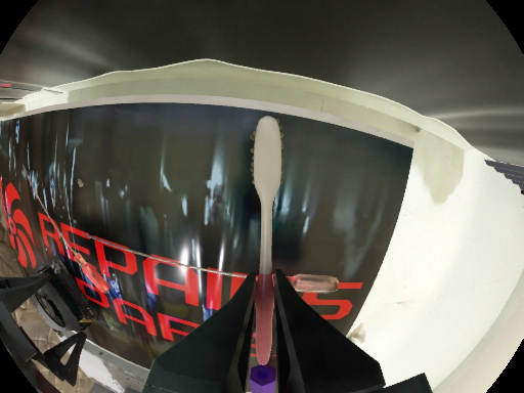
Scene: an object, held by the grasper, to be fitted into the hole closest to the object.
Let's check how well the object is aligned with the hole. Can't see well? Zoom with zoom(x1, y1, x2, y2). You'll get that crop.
zoom(200, 283, 310, 393)
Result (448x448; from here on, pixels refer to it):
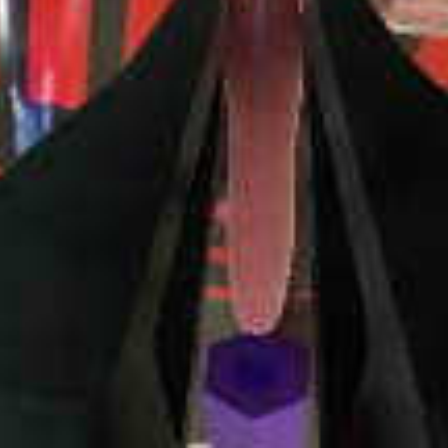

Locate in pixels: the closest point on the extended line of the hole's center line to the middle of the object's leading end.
(257, 316)

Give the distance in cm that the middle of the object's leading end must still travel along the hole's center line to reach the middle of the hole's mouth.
2.88 cm

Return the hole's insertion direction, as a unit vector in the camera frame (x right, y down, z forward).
[0.01, 0.97, 0.23]

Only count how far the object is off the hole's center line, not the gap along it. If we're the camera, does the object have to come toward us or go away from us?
away from us

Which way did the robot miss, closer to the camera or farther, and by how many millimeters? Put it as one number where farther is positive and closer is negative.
-3.6 mm

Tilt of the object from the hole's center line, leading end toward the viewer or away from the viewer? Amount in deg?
5° away

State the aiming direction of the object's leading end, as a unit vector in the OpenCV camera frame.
[-0.01, 0.95, 0.31]

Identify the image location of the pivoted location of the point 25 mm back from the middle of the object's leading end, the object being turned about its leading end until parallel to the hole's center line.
(256, 269)

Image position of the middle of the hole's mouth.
(258, 371)

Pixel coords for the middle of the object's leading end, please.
(257, 329)
